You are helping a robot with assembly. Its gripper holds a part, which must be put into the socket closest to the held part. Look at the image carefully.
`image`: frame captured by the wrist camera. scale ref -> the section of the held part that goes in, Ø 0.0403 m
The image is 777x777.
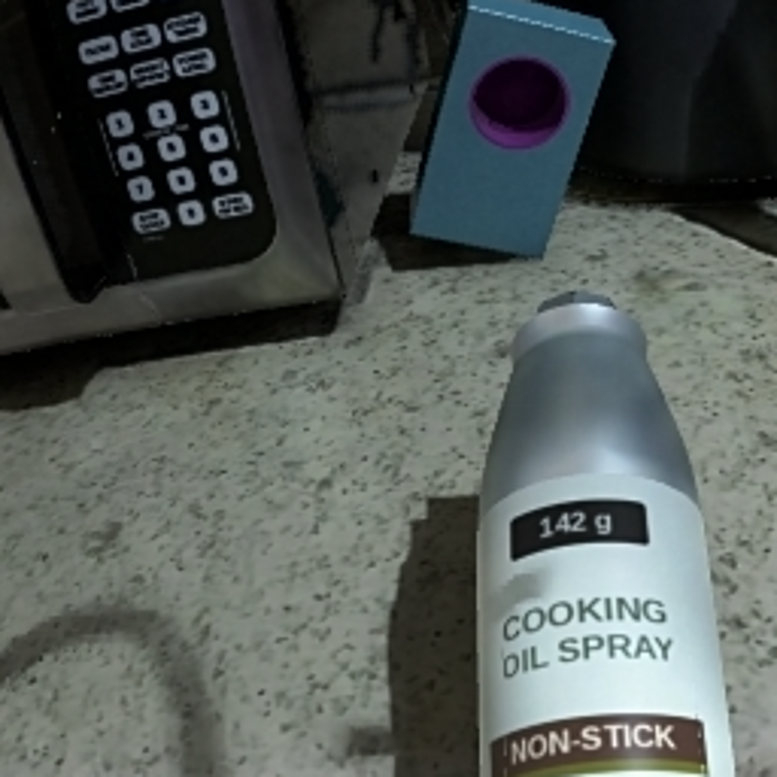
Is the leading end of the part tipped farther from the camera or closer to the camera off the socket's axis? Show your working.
Leading end at (577, 321)
50 mm back along its center line: (587, 475)
If it were straight, that would be at (603, 434)
The difference has a component of 43.0 px farther from the camera
At about 3.27 px/mm, that's 43.0 / 3.27 = 13.1 mm
Its tail end leans asin(13.1 / 50) = 15° that way, so its leading end points closer to the camera
Answer: closer
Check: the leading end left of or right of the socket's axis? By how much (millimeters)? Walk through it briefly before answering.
Leading end at (577, 321), socket at (519, 103)
Gap along the axis ≈ 195.1 mm
Pushed straight in, it lands at (524, 97)
Its miss has a component of 5.7 px right
Scale that way ≈ 2.28 px/mm
Offset = 5.7 / 2.28 = 2.5 mm
Answer: right, 2.5 mm
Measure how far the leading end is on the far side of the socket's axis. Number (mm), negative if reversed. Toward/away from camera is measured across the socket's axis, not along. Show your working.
Leading end at (577, 321), socket at (519, 103)
Gap along the axis ≈ 195.1 mm
Pushed straight in, it lands at (524, 97)
Its miss has a component of 4.9 px closer to the camera
Scale that way ≈ 2.09 px/mm
Offset = 4.9 / 2.09 = 2.3 mm
Answer: -2.3
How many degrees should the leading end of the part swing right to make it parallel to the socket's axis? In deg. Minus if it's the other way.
-7
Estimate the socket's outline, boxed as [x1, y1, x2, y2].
[473, 60, 565, 145]
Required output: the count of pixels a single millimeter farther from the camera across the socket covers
2.1
